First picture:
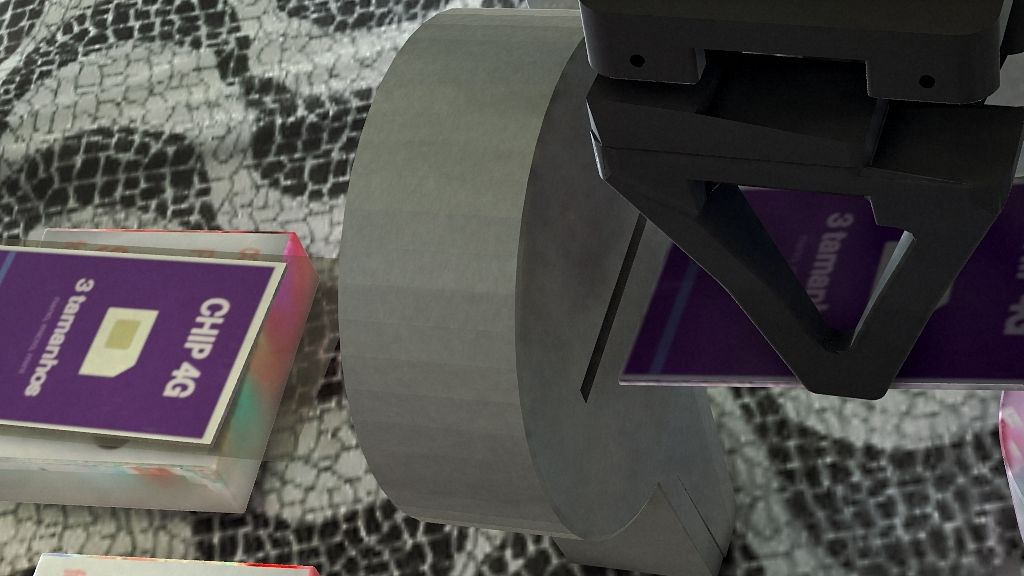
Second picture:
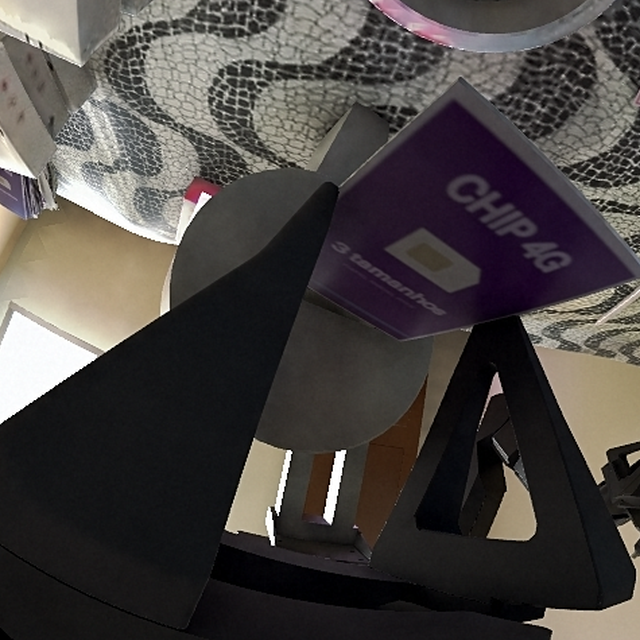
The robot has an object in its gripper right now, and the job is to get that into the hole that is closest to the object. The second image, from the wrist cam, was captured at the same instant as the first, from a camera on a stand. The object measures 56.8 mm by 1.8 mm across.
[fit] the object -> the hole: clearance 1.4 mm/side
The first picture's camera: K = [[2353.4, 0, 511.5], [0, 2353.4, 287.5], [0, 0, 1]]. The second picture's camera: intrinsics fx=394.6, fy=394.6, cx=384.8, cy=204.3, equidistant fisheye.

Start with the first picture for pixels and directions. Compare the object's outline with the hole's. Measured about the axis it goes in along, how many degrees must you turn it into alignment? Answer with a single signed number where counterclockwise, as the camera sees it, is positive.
+10 degrees

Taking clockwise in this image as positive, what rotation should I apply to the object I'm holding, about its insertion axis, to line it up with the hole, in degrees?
-10°

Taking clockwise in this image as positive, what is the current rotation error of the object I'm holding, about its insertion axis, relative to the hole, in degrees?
+10°

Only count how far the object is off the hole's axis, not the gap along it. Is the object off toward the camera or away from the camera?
toward the camera

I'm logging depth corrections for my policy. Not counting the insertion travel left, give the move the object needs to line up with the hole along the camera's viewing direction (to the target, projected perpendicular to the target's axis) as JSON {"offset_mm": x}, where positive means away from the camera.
{"offset_mm": 2.1}

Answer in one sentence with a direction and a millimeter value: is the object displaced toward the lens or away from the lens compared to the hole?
It is displaced 2.1 mm toward the lens.

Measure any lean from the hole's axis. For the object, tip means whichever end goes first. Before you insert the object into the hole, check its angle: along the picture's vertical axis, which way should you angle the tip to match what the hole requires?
Up

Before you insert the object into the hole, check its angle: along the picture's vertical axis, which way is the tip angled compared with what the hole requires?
Down

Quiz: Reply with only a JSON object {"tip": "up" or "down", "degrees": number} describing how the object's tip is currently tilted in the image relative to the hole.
{"tip": "down", "degrees": 4}
